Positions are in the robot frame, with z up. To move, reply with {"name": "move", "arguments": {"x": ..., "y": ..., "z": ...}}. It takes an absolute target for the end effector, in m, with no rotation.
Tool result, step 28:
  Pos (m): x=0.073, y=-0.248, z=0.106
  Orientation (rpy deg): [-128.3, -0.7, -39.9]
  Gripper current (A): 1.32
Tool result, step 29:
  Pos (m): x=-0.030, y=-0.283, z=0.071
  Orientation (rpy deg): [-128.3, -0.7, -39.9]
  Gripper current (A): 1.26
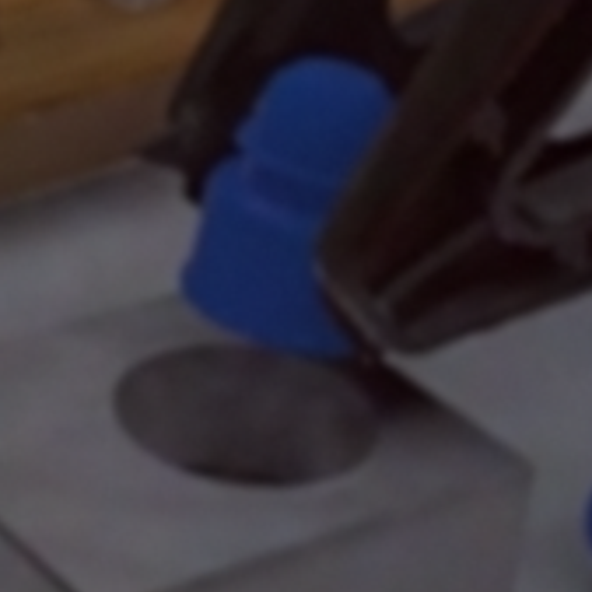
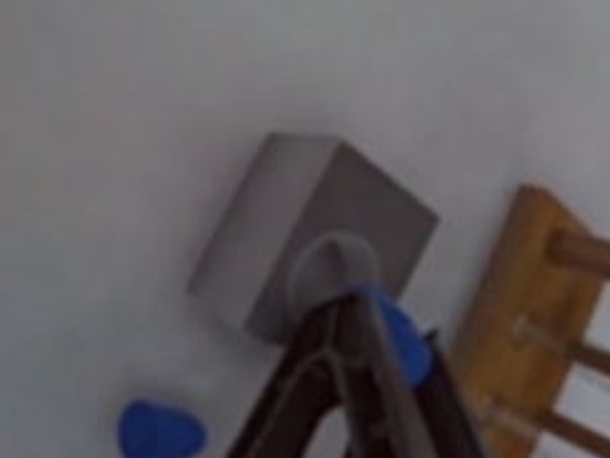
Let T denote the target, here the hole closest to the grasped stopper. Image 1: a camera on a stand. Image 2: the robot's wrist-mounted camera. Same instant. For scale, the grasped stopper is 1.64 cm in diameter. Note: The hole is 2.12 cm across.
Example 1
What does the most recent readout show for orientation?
[-128.3, -0.7, -39.9]
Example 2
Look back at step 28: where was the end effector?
x=0.073, y=-0.248, z=0.106
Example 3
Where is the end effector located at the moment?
x=-0.030, y=-0.283, z=0.071
